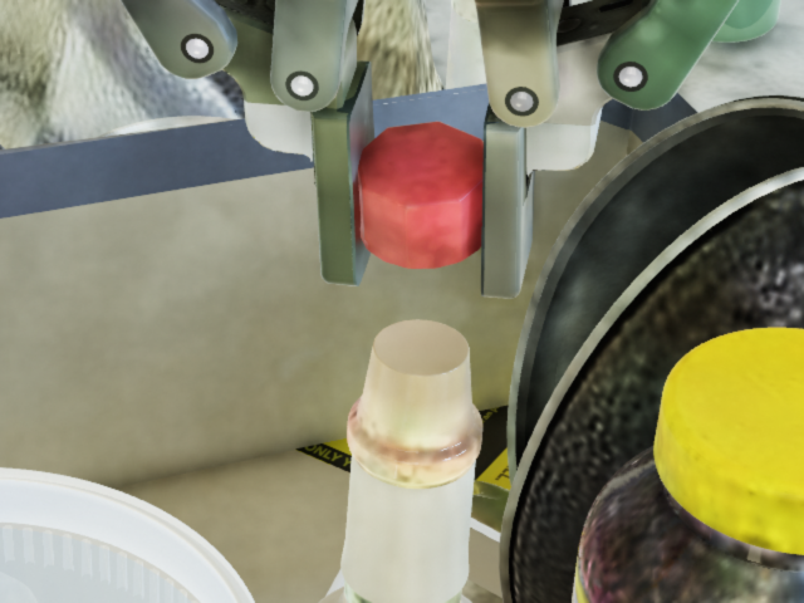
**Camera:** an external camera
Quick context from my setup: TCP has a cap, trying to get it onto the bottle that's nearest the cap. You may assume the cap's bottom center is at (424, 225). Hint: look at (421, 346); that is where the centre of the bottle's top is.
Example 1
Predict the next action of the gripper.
Tilt the cap's tail end 4° right and 7° to the far side, pivoting on its bottom. Move the cap 0.25 cm to the near side. Then push it straight on.

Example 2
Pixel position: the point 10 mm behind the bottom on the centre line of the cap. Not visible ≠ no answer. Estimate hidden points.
(423, 182)

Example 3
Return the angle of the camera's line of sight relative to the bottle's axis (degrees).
54°

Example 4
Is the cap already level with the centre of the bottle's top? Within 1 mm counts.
no

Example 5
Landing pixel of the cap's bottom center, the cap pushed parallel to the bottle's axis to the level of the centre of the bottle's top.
(416, 339)

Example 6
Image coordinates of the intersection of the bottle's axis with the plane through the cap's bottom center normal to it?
(429, 232)

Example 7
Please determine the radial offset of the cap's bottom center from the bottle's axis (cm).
0.26 cm
